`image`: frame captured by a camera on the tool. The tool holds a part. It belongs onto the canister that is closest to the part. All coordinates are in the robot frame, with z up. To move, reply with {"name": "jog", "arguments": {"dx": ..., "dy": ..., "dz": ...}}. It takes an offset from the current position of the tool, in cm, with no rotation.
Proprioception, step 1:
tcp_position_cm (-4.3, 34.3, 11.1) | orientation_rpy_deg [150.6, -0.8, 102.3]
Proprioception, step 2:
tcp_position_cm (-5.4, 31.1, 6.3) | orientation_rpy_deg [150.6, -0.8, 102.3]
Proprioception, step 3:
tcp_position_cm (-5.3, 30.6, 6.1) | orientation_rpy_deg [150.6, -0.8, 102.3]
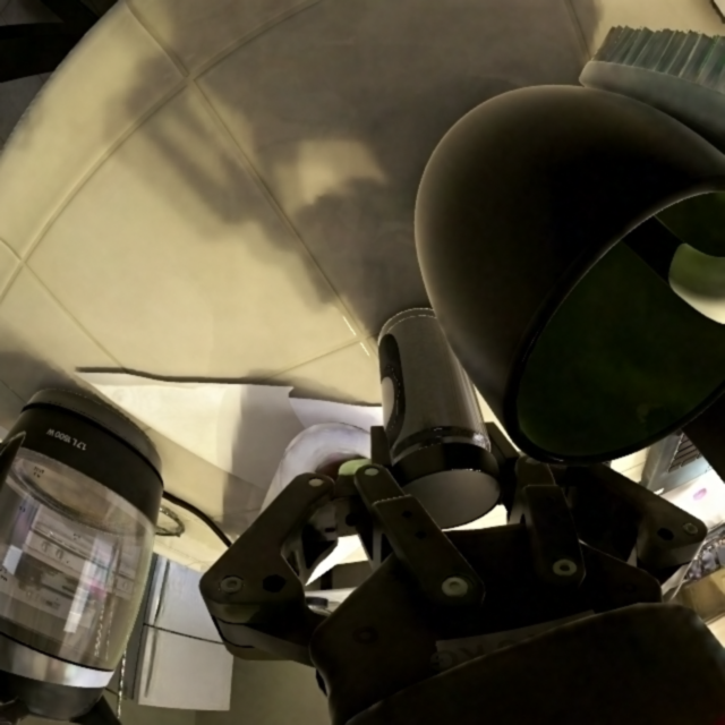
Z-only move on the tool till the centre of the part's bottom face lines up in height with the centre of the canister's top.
{"name": "jog", "arguments": {"dx": 0.0, "dy": 0.0, "dz": -0.7}}
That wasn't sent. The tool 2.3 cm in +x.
{"name": "jog", "arguments": {"dx": 2.3, "dy": 0.0, "dz": 0.0}}
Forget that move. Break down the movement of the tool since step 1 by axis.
(-1.0, -3.7, -5.0)
